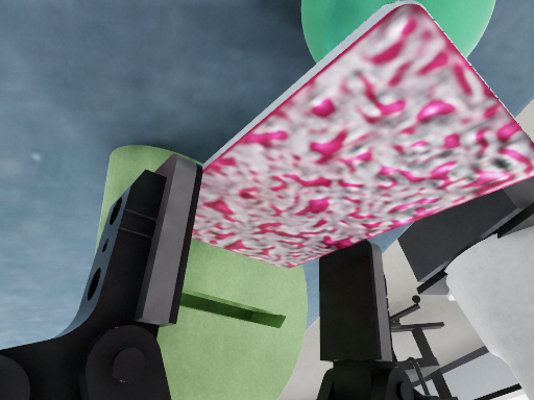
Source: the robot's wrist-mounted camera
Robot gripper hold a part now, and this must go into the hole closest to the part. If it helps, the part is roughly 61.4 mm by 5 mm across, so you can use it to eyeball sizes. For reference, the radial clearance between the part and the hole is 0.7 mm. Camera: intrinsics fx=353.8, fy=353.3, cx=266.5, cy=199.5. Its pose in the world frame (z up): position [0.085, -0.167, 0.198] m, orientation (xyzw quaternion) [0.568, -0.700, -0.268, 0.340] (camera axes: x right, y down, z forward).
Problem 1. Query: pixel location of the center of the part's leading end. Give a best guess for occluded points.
[225, 244]
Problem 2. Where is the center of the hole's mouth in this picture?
[238, 311]
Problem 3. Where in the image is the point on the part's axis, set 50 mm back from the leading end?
[335, 185]
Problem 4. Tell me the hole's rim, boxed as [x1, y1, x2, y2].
[174, 291, 285, 327]
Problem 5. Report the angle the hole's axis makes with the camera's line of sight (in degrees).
42 deg
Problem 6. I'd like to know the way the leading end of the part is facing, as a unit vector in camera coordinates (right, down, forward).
[-0.64, 0.39, 0.66]
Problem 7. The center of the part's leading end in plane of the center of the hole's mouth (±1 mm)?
No
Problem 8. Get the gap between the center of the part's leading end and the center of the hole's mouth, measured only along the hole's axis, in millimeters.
20.5 mm
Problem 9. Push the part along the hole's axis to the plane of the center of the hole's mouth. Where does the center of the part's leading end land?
[191, 246]
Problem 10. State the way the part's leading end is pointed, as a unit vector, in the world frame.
[-0.68, 0.70, -0.23]
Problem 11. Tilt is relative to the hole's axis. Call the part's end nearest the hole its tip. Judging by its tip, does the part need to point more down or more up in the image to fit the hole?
up
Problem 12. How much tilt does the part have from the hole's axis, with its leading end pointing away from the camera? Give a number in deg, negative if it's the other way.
6
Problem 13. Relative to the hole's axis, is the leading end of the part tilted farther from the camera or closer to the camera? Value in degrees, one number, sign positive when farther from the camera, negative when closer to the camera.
6
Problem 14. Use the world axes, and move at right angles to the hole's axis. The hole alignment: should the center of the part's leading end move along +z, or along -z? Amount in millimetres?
+z, 17.1 mm
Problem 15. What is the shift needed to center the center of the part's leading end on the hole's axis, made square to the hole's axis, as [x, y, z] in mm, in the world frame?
[-30.4, -10.5, 17.1]
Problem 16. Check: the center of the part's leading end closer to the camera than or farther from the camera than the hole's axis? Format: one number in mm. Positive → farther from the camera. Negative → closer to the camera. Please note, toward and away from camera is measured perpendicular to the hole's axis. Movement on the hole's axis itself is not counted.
-27.0
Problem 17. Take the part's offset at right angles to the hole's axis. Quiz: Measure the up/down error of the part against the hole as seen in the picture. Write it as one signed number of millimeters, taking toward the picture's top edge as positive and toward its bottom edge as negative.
+24.5 mm
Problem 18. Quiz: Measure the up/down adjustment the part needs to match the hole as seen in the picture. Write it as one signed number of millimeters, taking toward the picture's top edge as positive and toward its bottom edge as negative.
-24.5 mm
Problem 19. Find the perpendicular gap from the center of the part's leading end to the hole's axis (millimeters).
36.4 mm
